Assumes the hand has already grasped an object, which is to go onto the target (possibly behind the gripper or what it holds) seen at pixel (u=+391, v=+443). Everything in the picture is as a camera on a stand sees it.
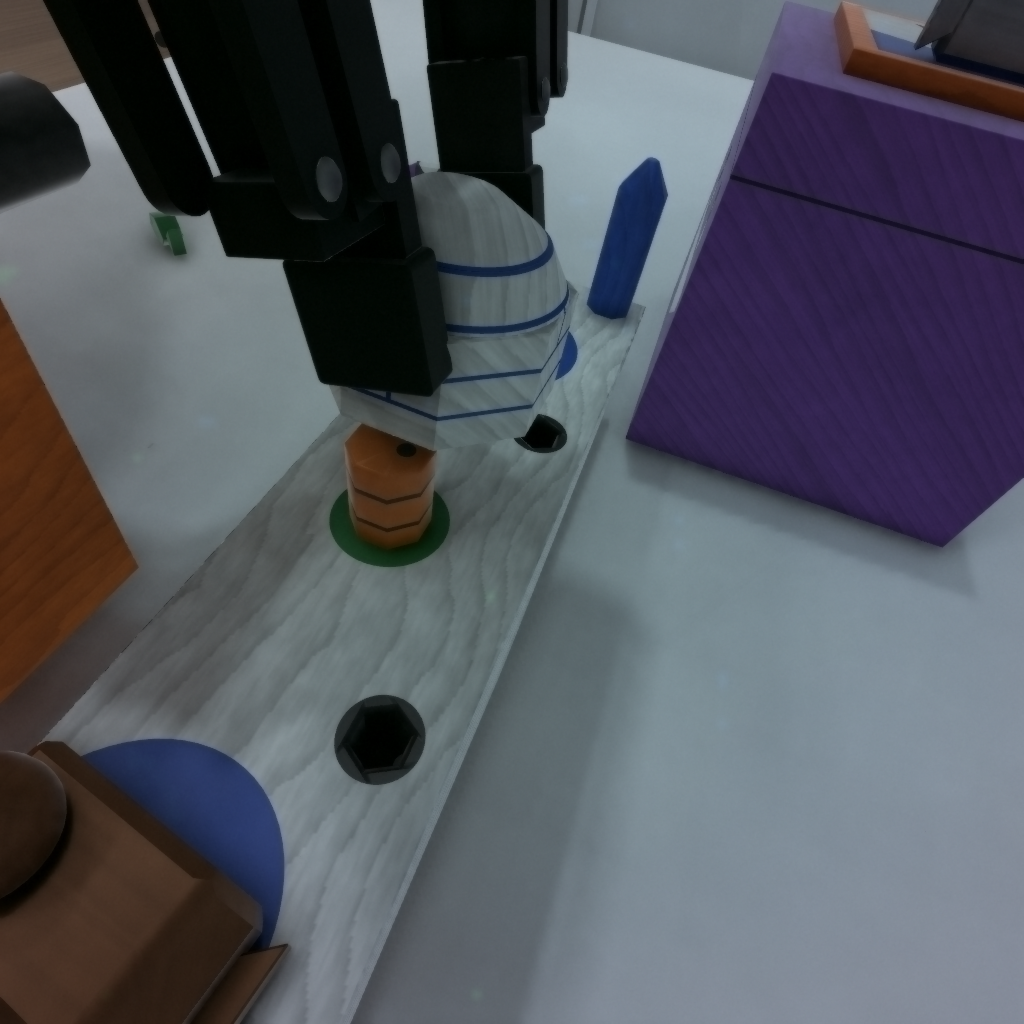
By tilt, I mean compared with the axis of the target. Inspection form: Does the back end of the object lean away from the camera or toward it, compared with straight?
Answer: The back end leans 3° away from the camera.
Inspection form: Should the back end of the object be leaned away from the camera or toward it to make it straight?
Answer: The back end should be leaned 3° toward the camera.
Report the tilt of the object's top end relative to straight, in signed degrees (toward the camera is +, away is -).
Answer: -3°
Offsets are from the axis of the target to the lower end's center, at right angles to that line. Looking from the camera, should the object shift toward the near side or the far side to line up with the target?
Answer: Near side
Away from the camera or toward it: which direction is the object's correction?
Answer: Toward the camera.
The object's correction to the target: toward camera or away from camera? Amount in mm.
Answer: Toward camera, 8 mm.
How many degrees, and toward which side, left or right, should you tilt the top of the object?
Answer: 2 degrees, left
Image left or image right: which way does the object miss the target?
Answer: Image right
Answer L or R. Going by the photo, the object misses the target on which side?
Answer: R
